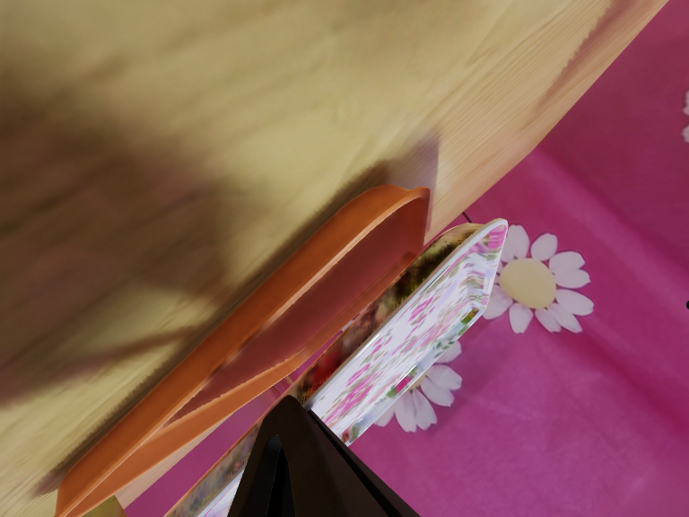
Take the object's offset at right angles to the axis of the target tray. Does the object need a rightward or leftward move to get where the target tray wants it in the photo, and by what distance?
Leftward, 10.9 mm

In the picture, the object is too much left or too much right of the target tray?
Too much right

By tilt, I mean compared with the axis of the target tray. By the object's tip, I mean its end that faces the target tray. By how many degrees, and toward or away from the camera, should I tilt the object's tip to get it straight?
15 degrees, toward the camera.

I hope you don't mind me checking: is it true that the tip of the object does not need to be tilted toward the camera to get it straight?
No
